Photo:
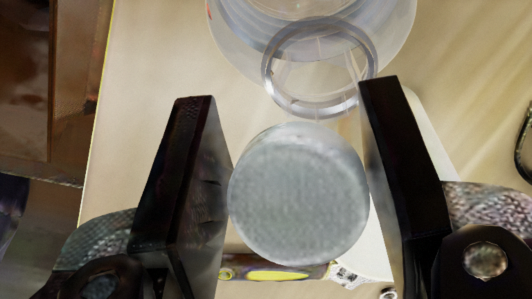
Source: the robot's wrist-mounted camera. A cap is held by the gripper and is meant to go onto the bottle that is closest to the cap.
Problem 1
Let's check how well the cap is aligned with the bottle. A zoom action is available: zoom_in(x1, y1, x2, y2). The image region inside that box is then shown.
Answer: zoom_in(180, 0, 450, 270)
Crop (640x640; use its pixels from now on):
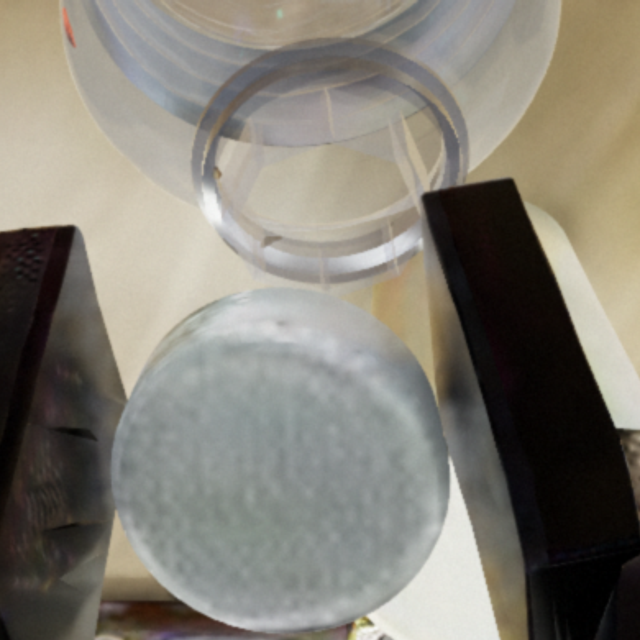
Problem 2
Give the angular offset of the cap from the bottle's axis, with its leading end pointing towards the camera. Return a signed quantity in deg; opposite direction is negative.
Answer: -22
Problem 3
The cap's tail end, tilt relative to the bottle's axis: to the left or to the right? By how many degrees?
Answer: Left, 1°
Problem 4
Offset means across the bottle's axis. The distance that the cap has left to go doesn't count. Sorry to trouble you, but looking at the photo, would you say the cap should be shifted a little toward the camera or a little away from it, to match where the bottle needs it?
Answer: away
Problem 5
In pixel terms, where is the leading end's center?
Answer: (283, 437)
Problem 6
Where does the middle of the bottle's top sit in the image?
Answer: (328, 220)
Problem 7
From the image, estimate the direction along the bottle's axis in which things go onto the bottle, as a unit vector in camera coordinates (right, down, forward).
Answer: [0.00, -0.68, 0.73]
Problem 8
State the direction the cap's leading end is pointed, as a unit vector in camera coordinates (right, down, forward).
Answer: [0.07, -0.37, 0.93]
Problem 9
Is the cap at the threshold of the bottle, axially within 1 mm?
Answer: No
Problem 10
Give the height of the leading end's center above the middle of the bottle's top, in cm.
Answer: 3.15 cm
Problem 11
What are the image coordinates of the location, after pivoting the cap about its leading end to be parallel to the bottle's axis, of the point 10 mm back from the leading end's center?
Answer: (289, 531)
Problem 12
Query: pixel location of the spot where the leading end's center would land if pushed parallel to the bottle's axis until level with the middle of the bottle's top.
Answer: (271, 208)
